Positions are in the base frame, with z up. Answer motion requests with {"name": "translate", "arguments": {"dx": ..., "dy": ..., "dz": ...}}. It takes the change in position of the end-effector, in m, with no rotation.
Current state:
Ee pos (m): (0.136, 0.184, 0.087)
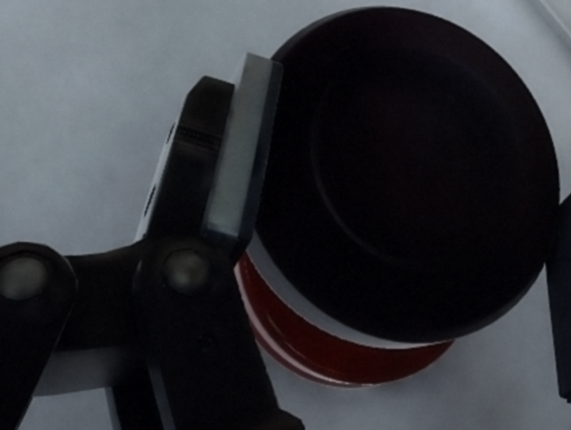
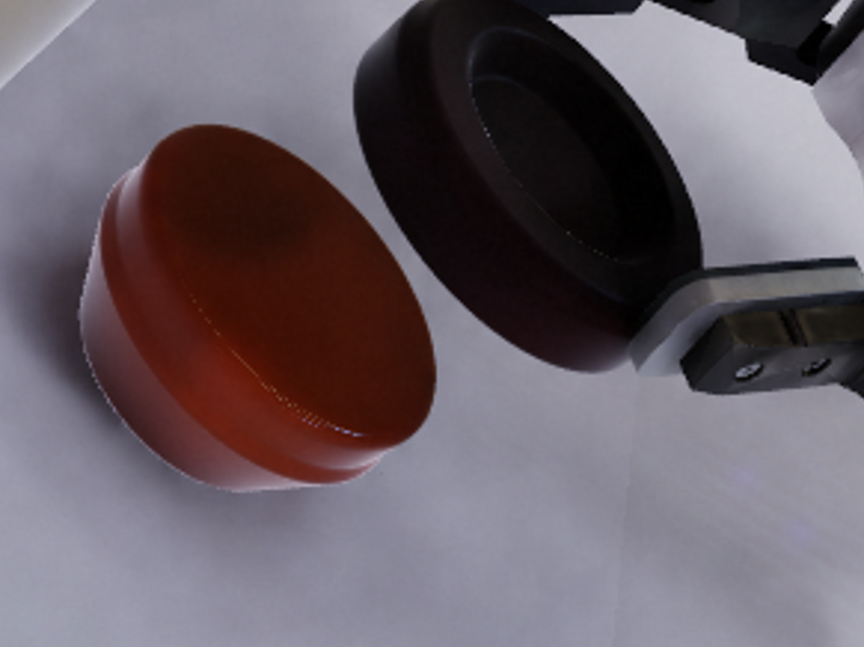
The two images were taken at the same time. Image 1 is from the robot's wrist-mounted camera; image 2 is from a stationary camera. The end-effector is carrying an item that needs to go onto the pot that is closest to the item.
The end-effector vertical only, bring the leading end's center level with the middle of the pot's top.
{"name": "translate", "arguments": {"dx": 0.000, "dy": 0.000, "dz": -0.041}}

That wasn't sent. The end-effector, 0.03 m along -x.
{"name": "translate", "arguments": {"dx": -0.030, "dy": 0.000, "dz": 0.000}}
